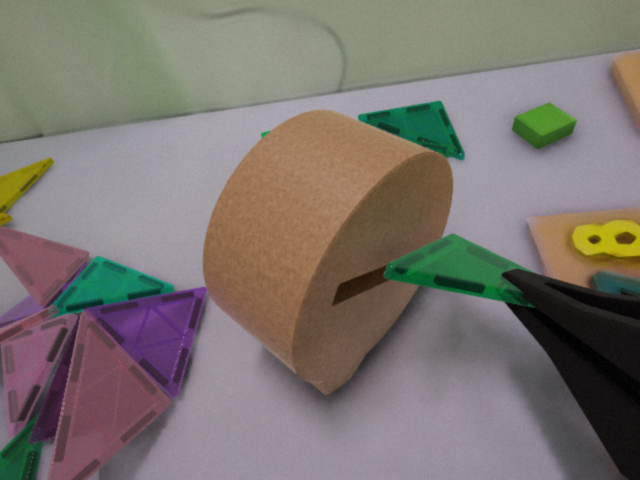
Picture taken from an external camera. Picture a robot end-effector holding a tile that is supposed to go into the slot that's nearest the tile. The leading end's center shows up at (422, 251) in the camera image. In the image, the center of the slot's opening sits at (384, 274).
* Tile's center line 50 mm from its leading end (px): (540, 312)
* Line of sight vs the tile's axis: 75°
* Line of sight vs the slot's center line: 70°
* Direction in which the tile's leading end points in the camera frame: [-0.77, -0.45, 0.46]
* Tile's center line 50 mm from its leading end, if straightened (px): (539, 315)
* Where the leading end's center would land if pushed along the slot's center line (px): (396, 237)
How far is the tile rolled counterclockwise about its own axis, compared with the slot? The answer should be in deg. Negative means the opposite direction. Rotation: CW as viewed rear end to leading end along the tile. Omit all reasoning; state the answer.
-1
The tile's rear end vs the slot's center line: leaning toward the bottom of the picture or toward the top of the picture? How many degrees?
Up, 1°
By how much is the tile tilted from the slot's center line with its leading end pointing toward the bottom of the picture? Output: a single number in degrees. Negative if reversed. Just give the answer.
+1
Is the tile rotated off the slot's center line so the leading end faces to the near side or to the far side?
Near side
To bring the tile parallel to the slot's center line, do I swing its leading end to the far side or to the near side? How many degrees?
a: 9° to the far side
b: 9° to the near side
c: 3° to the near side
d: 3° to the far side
d
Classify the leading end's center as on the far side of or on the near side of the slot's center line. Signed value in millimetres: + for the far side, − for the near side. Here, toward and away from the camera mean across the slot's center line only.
-10.3
